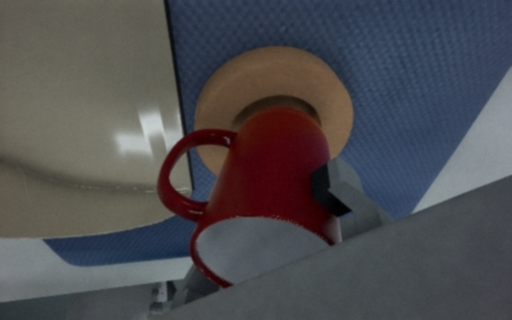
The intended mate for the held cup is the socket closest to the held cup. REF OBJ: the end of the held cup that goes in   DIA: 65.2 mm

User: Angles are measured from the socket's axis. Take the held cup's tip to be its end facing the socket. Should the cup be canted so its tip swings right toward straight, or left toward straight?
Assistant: Left
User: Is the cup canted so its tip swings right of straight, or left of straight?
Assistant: Right
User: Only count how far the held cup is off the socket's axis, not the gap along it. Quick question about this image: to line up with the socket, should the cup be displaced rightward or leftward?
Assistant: It should be displaced leftward.
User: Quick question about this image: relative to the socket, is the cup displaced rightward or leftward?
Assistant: It's displaced rightward.
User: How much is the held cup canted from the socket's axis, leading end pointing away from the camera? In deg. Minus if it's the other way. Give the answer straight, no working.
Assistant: +8.7
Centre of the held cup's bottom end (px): [281, 144]
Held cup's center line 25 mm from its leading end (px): [278, 166]
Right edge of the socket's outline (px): [321, 123]
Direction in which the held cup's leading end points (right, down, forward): [0.15, -0.62, 0.77]
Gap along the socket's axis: 8.6 mm
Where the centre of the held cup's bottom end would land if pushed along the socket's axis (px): [278, 136]
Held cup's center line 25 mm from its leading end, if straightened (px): [288, 168]
